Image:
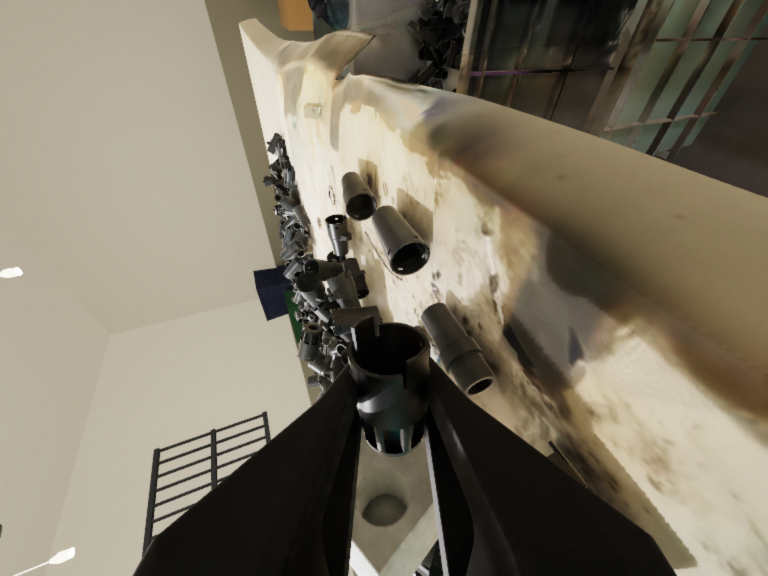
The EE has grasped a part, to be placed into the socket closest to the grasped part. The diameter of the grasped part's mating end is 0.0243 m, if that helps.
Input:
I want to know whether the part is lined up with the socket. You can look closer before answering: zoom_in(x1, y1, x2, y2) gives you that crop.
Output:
zoom_in(180, 216, 540, 576)
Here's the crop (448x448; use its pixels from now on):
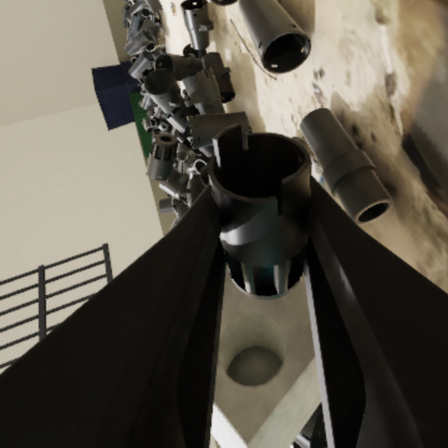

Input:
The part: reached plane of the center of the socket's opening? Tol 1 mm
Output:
No

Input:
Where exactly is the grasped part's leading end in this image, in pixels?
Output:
[266, 264]

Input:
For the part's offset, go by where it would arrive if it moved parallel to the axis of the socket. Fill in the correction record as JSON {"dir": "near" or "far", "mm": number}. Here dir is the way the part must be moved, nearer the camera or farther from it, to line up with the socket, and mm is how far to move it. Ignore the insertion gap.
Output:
{"dir": "far", "mm": 6.1}

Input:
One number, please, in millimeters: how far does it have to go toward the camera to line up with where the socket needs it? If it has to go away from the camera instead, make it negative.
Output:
-6.1 mm

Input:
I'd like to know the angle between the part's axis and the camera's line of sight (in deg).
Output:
35

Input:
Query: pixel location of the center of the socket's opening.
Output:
[252, 346]

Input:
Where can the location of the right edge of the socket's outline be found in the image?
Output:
[285, 342]

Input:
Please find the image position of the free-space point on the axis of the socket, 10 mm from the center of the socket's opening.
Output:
[250, 332]

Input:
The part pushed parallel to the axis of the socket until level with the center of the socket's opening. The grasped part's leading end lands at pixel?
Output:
[273, 362]

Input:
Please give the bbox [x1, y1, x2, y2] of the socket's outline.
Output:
[218, 312, 286, 386]

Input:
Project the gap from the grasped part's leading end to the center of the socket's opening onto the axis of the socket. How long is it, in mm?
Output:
56.1 mm
